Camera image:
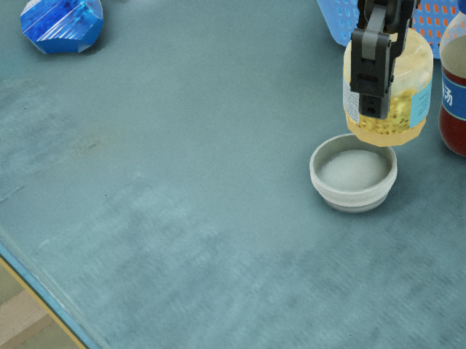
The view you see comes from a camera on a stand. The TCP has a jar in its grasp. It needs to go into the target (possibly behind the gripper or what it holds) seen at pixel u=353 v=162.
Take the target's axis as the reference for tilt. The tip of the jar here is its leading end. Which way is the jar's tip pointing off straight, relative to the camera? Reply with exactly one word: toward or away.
away
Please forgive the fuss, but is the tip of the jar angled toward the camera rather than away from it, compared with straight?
No
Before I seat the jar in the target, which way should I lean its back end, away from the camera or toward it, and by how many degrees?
Away from the camera, by 4 degrees.
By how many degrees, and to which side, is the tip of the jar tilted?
4° to the left
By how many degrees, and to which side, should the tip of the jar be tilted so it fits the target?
4° to the right
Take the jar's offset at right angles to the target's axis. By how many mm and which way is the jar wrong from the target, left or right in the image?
28 mm right
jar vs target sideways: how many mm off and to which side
28 mm, right
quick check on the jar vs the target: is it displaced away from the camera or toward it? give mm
away from the camera, 15 mm
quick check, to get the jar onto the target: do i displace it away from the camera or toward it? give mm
toward the camera, 15 mm
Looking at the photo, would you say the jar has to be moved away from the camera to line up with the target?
No
